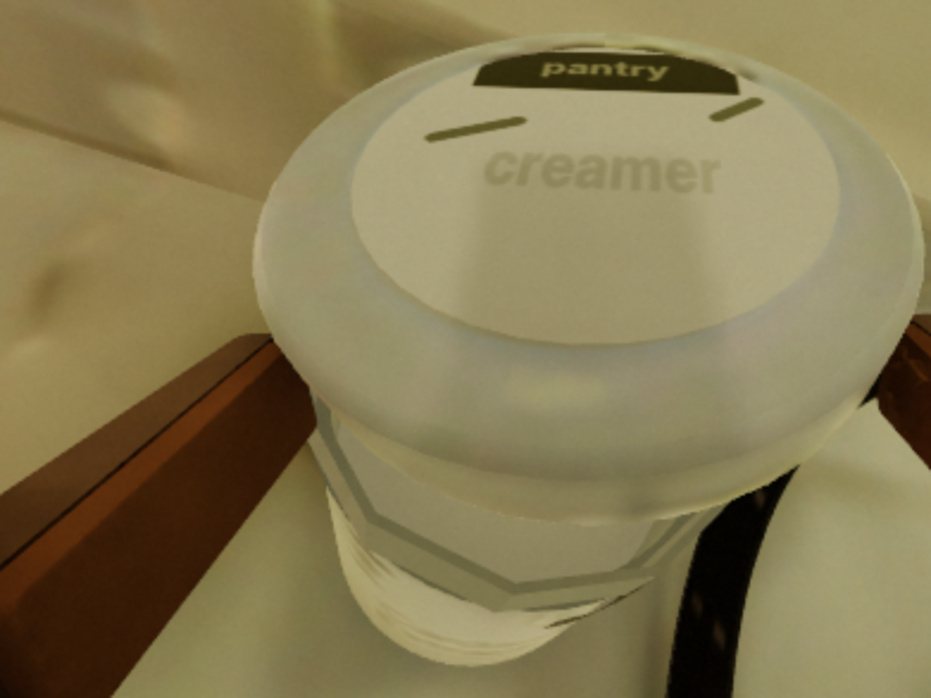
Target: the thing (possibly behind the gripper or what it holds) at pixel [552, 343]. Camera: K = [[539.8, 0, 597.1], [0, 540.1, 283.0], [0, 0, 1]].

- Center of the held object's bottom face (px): (594, 244)
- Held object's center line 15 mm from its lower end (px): (592, 168)
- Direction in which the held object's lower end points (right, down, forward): [0.01, 0.67, 0.75]
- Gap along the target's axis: 20.7 mm
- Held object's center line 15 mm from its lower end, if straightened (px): (628, 173)
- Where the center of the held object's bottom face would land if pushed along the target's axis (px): (557, 319)
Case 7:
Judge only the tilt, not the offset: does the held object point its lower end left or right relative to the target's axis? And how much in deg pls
Right, 19 degrees
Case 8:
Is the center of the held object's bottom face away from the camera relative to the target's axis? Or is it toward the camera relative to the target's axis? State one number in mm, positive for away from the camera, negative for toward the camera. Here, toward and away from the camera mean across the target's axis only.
+5.8
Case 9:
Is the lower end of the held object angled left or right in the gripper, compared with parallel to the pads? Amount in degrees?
0 degrees
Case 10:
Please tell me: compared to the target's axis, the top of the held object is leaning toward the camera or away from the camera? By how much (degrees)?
Toward, 7 degrees
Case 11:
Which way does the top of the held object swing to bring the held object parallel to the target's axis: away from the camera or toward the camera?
Away
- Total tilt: 20 degrees
